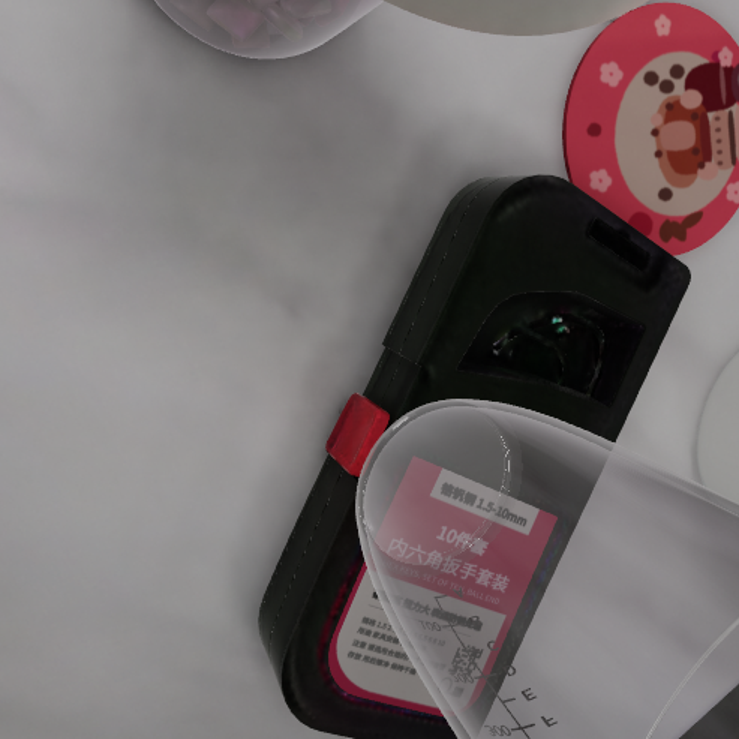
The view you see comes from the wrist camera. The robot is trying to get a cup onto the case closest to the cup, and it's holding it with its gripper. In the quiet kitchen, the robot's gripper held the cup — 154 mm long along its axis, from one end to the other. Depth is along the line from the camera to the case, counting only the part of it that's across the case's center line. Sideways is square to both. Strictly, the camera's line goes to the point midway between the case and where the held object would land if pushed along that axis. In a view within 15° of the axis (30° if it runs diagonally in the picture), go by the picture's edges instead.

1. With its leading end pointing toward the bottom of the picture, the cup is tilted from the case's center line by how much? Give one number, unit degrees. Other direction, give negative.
-1

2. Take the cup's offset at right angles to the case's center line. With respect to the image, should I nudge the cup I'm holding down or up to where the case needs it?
up

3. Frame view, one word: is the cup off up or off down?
down

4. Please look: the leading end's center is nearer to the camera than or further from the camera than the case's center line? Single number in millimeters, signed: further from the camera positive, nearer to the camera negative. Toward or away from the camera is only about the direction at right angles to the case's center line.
-21.3

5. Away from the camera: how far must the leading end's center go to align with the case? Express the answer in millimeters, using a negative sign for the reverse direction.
21.3

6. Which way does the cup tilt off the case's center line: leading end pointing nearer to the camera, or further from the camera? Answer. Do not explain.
Nearer

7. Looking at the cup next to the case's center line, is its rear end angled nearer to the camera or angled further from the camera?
Further
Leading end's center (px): (436, 482)
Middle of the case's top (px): (493, 471)
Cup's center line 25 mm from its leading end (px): (472, 514)
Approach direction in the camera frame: [-0.43, -0.15, 0.89]
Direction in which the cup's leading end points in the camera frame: [-0.47, -0.20, 0.86]
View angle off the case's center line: 37°
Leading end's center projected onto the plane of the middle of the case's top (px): (430, 476)
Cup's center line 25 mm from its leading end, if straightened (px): (468, 510)
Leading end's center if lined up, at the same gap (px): (500, 476)
